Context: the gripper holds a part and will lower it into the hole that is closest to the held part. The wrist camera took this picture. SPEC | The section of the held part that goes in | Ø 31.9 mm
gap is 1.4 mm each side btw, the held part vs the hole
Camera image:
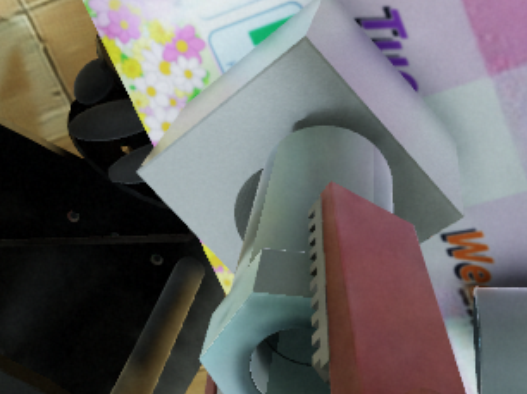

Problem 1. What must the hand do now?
Swing the part's back end 3.3 deg to the left, pivoting on its leading end. Shift the part 4.9 mm to the left and 18.9 mm further from the camera. Then push it straight in.
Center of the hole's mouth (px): (297, 219)
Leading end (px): (326, 183)
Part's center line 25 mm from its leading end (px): (319, 241)
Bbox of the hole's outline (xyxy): [234, 161, 361, 274]
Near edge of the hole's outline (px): (310, 163)
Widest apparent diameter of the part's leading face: 131 px
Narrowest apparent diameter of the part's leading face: 112 px
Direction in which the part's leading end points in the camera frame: [0.15, -0.41, 0.90]
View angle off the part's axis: 30.3 deg
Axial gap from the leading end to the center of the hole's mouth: 11.4 mm
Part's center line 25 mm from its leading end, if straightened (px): (313, 237)
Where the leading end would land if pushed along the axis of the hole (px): (330, 163)
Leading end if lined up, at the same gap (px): (290, 241)
